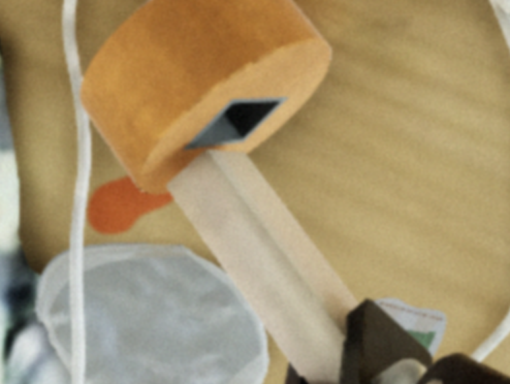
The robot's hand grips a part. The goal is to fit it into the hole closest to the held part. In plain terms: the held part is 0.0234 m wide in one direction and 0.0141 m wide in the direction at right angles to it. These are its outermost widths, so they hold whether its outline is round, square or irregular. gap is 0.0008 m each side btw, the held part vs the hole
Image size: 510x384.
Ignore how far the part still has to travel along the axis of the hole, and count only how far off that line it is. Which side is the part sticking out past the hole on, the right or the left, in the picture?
left
